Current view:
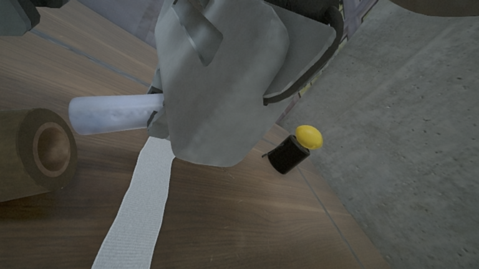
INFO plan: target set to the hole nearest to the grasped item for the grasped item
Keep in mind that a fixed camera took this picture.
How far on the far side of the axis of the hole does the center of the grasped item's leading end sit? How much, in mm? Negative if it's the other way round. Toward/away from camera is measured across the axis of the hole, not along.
13
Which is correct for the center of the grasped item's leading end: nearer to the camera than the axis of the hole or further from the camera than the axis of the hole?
further
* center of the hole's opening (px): (54, 148)
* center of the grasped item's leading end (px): (79, 116)
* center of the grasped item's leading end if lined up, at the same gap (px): (77, 145)
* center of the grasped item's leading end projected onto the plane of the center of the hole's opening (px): (57, 118)
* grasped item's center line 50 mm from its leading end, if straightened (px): (146, 111)
